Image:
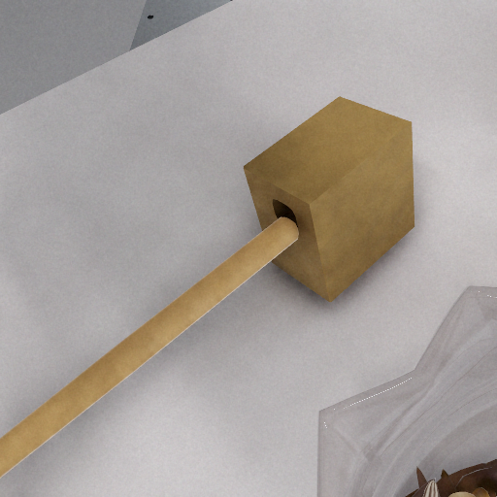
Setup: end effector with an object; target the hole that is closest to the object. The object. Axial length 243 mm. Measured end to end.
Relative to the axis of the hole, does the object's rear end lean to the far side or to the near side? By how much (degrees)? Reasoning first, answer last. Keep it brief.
If it were straight, the object would be seen about 66° from end-on
It's seen about 65° from end-on
Its rear end leans 66 - 65 = 1° to the near side, so its leading end points to the far side
Answer: 1° to the near side
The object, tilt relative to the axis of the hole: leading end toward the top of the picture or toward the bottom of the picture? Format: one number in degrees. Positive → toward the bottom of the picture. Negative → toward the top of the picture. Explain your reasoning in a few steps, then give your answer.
Leading end at (291, 226)
50 mm back along its center line: (155, 334)
If it were straight, that would be at (156, 336)
The difference has a component of 1.5 px toward the top of the picture
At about 3.82 px/mm, that's 1.5 / 3.82 = 0.4 mm
Its rear end leans asin(0.4 / 50) = 0° that way
Answer: 0
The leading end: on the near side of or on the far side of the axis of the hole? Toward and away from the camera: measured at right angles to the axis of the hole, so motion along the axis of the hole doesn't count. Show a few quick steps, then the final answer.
Leading end at (291, 226), hole at (285, 215)
Gap along the axis ≈ 2.2 mm
Pushed straight in, it lands at (296, 221)
Its miss has a component of 4.9 px to the near side
Scale that way ≈ 1.41 px/mm
Offset = 4.9 / 1.41 = 3.5 mm
Answer: near side
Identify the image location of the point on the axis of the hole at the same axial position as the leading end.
(279, 219)
